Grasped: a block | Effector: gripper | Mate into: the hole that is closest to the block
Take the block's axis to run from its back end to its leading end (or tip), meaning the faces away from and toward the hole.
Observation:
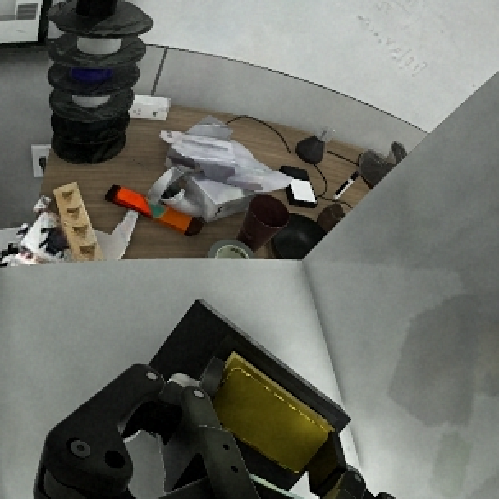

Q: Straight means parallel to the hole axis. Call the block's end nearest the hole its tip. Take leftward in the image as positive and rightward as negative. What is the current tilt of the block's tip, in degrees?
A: 4°

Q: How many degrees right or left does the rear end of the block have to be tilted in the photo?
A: 4° left.
